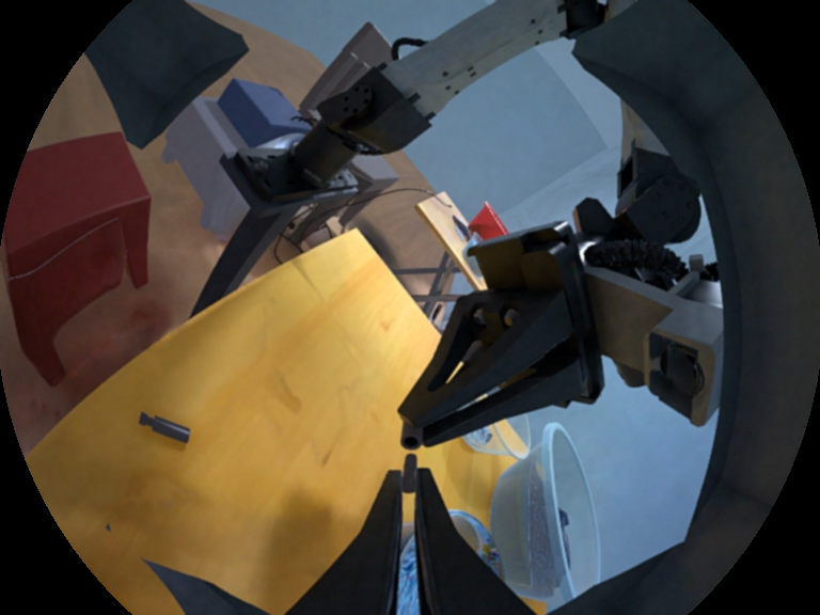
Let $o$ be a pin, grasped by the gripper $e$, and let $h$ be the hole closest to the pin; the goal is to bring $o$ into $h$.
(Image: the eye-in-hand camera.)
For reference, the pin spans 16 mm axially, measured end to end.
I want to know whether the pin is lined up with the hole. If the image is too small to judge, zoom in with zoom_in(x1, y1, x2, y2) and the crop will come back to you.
zoom_in(340, 400, 450, 510)
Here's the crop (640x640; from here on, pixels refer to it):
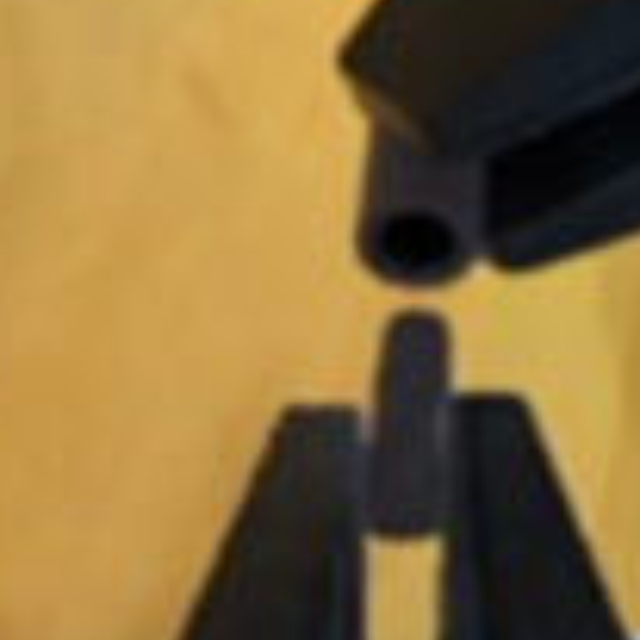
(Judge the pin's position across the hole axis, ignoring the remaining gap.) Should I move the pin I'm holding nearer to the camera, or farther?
I should move it nearer.
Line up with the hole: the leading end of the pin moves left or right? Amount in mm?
Left, 0.5 mm
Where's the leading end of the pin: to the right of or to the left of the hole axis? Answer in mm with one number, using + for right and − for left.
0.5
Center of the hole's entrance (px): (416, 246)
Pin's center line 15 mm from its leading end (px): (401, 499)
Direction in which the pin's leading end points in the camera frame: [0.07, -0.26, 0.96]
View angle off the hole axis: 42.0°
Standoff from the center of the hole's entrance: 3.8 mm
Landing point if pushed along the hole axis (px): (420, 292)
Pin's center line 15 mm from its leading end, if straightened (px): (403, 498)
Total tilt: 0.7°
